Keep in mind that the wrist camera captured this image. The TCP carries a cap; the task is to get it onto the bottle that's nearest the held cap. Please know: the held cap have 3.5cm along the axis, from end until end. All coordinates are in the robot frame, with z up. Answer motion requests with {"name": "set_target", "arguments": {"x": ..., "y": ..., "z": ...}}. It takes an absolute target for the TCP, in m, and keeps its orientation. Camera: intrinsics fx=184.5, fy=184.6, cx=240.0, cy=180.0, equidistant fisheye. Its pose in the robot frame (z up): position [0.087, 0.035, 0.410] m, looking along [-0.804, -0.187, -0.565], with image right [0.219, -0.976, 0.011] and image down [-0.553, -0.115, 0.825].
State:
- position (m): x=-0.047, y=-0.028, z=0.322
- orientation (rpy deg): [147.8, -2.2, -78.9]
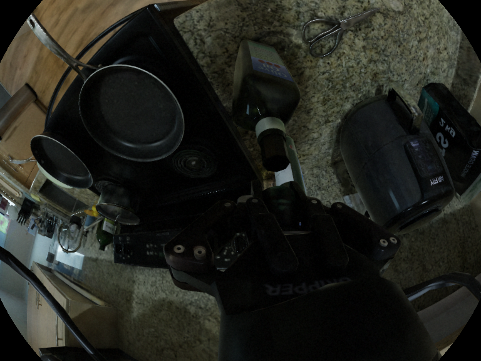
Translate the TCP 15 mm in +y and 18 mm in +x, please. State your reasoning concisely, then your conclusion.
Now at x=-0.047, y=-0.028, z=0.322
Move by x=0.018, y=0.015, z=0.000
x: -0.047 + 0.018 = -0.029
y: -0.028 + 0.015 = -0.013
z: 0.322 + 0.000 = 0.322
So: {"name": "set_target", "arguments": {"x": -0.029, "y": -0.013, "z": 0.322}}
